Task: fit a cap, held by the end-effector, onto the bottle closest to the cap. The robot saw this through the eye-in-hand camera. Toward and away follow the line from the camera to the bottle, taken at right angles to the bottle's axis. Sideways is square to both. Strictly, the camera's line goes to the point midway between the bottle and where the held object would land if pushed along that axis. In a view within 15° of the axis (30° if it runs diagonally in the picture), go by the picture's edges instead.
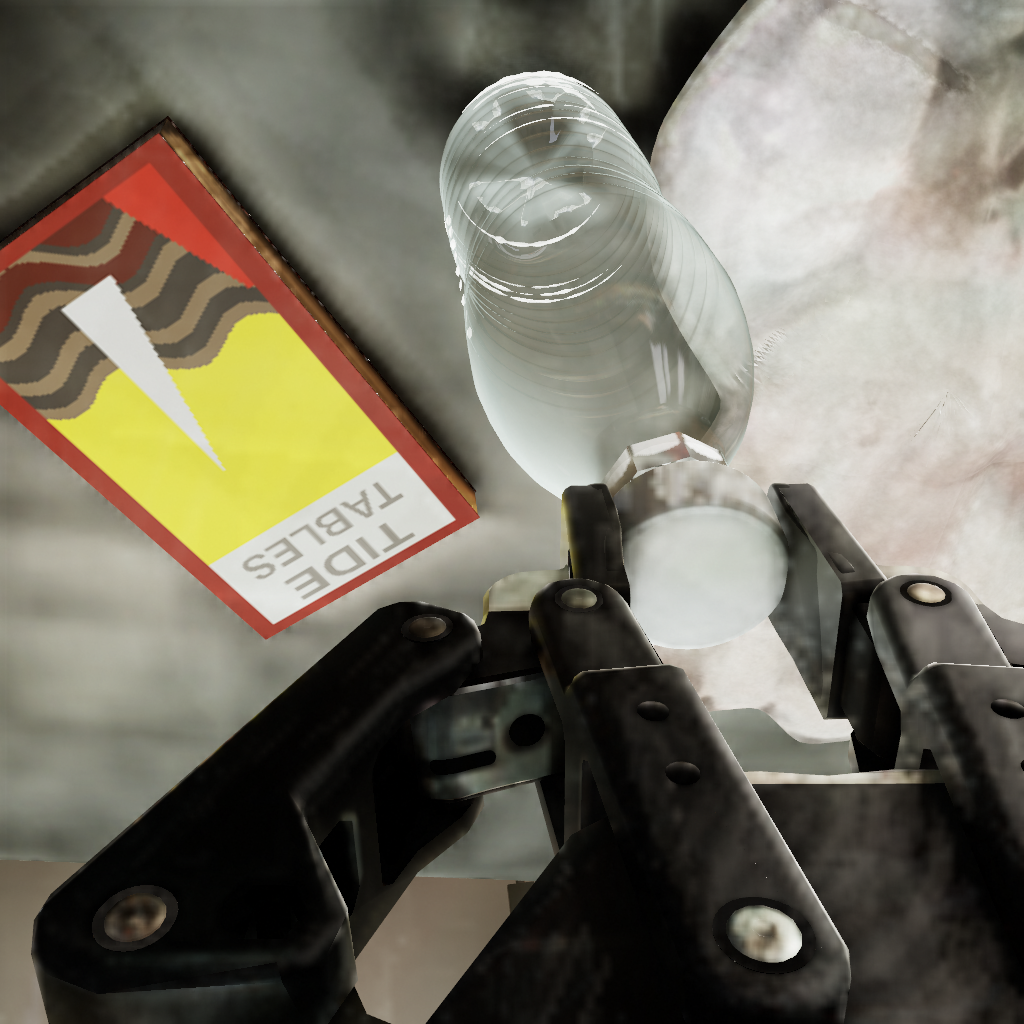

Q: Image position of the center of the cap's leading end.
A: [684, 537]

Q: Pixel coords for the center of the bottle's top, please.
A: [673, 514]

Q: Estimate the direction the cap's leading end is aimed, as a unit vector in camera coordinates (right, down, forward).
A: [-0.03, -0.55, 0.84]

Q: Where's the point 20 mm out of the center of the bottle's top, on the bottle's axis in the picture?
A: [702, 586]

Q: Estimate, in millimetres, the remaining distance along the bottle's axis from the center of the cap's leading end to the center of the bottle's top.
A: 16.2 mm

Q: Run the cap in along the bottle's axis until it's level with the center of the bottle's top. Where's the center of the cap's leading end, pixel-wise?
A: [662, 481]

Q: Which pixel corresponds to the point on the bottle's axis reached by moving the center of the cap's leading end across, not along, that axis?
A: [696, 571]

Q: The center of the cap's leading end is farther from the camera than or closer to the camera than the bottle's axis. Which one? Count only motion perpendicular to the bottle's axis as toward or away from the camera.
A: closer

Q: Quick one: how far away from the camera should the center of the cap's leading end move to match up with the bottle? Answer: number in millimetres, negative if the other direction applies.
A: 8.0

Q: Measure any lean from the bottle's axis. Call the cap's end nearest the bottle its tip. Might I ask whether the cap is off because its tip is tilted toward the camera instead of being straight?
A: No

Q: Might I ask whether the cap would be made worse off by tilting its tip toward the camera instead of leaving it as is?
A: No

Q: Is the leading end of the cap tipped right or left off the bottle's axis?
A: right
